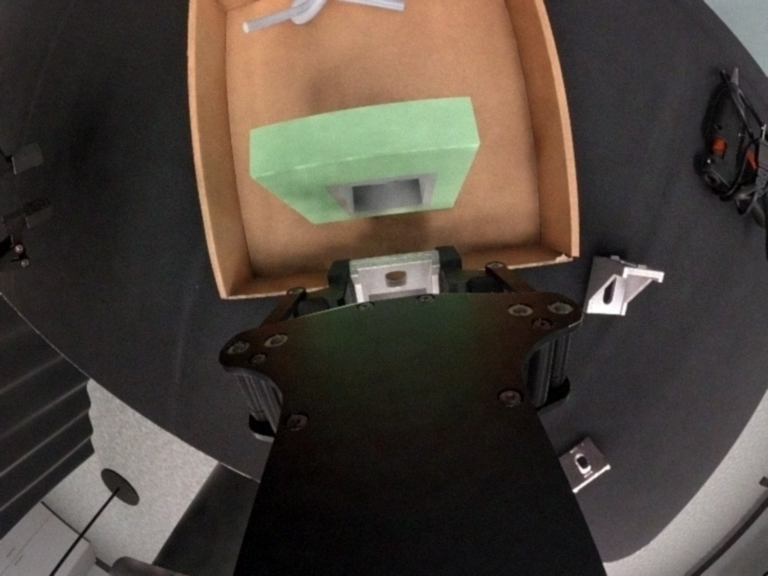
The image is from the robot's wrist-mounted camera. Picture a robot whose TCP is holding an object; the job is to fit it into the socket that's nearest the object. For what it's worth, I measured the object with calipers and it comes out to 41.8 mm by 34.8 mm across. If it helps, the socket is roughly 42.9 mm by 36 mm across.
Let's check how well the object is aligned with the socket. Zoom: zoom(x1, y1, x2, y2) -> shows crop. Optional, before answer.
zoom(270, 160, 450, 340)
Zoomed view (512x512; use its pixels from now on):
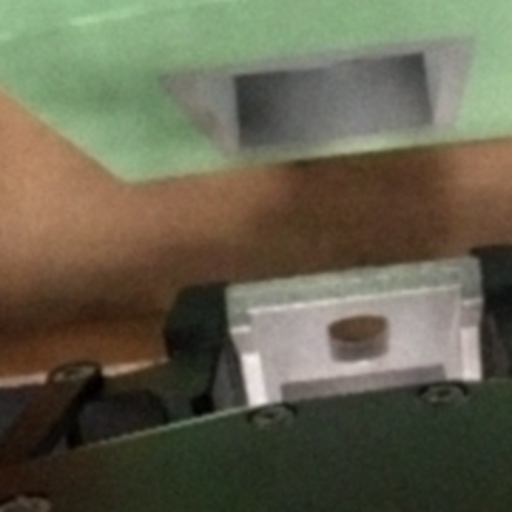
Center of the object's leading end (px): (354, 309)
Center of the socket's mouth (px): (328, 106)
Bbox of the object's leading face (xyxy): [322, 264, 381, 346]
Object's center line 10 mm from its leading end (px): (362, 370)
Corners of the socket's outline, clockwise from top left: (190, 81), (446, 48), (436, 127), (239, 151)
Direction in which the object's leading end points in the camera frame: [-0.11, -0.95, 0.30]
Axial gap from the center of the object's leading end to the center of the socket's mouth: 32.9 mm
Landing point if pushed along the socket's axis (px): (332, 106)
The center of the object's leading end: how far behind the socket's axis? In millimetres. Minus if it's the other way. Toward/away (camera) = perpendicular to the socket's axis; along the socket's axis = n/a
0.4
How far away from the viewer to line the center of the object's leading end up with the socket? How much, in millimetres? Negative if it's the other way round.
-0.4
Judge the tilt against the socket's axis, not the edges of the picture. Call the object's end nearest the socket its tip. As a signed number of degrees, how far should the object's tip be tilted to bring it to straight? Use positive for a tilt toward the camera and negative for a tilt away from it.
+15°
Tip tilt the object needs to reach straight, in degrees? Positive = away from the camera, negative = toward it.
-15°
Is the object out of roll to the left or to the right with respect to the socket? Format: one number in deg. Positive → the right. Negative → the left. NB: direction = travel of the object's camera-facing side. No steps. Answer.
2
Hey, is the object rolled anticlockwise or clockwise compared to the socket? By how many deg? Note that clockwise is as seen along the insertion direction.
2° clockwise
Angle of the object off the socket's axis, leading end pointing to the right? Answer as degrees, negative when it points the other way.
-1
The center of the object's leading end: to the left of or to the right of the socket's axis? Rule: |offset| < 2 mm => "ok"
ok
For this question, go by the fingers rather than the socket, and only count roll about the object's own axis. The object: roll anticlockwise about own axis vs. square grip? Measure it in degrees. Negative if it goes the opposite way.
-1
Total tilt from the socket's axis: 15°
